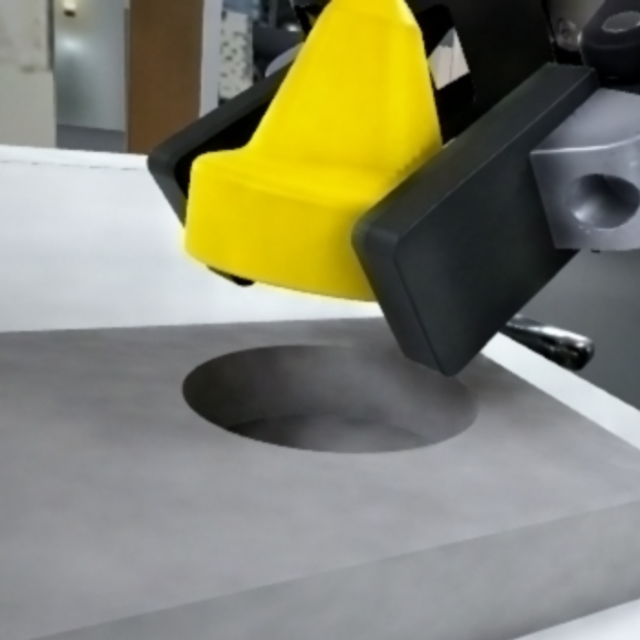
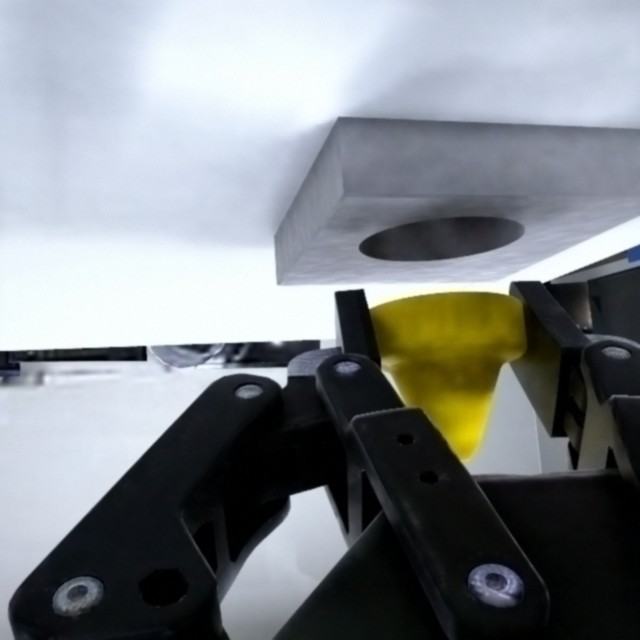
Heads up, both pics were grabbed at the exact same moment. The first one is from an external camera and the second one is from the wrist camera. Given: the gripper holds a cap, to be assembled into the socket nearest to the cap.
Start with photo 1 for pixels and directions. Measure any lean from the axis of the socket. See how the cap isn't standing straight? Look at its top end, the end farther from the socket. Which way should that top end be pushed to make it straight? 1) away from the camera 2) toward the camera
2
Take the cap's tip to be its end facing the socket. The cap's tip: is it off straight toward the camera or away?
Toward, by 4°.
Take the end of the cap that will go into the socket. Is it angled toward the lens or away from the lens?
Toward the lens
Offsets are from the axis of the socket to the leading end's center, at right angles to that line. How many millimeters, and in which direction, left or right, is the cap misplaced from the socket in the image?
1.5 mm, left
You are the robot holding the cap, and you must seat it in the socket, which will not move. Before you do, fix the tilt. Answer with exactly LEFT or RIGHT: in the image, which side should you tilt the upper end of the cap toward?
LEFT
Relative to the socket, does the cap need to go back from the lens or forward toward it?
Forward toward the lens, 0.9 mm.
